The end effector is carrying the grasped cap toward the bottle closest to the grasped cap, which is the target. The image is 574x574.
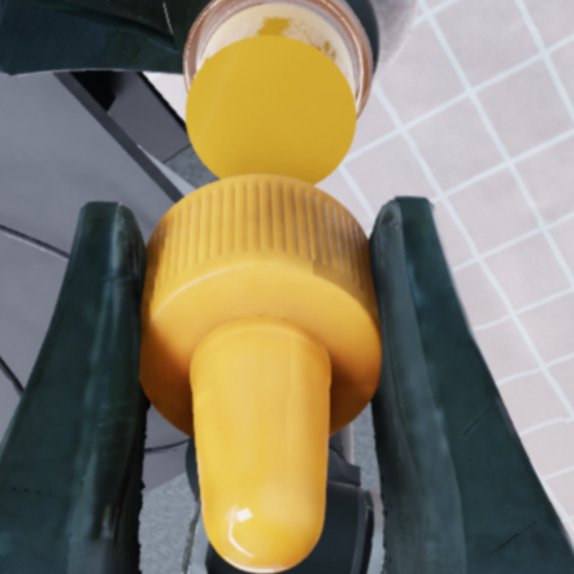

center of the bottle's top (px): x=270, y=120
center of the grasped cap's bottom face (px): x=258, y=275
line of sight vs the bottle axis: 24°
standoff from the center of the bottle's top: 19 mm
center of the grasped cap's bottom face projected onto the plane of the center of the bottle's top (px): x=268, y=206
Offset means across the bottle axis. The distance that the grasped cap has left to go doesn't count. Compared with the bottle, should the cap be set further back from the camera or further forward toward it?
Further forward
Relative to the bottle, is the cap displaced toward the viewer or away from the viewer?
Away from the viewer
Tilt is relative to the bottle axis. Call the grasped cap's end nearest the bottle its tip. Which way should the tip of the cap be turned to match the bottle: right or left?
Right
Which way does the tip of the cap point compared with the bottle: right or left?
Left
